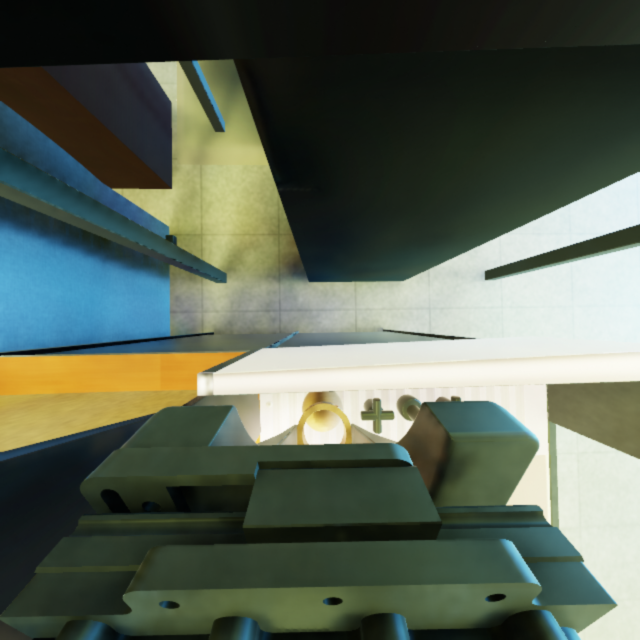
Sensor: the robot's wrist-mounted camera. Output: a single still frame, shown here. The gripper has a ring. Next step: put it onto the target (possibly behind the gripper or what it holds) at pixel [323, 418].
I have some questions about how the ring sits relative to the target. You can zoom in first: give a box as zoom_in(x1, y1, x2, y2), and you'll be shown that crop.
zoom_in(280, 390, 380, 490)
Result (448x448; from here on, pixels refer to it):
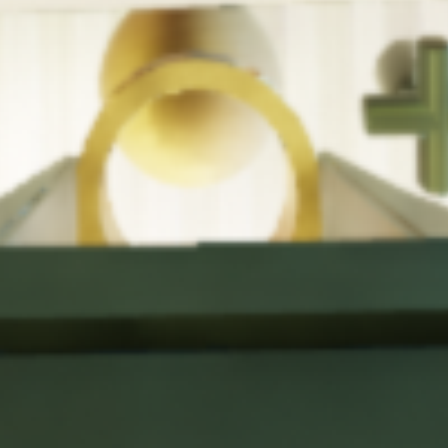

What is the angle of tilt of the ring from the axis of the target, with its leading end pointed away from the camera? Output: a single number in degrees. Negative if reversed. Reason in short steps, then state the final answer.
If it were straight, the ring would be seen about 29° from end-on
It's seen about 12° from end-on
Its rear end leans 29 - 12 = 17° nearer to the camera, so its leading end points further from the camera
=> 17
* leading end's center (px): (197, 175)
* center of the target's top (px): (194, 128)
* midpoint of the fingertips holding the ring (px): (191, 174)
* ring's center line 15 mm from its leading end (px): (198, 196)
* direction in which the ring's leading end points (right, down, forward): [0.01, 0.32, 0.95]
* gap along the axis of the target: 15.7 mm
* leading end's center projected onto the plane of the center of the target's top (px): (193, 130)
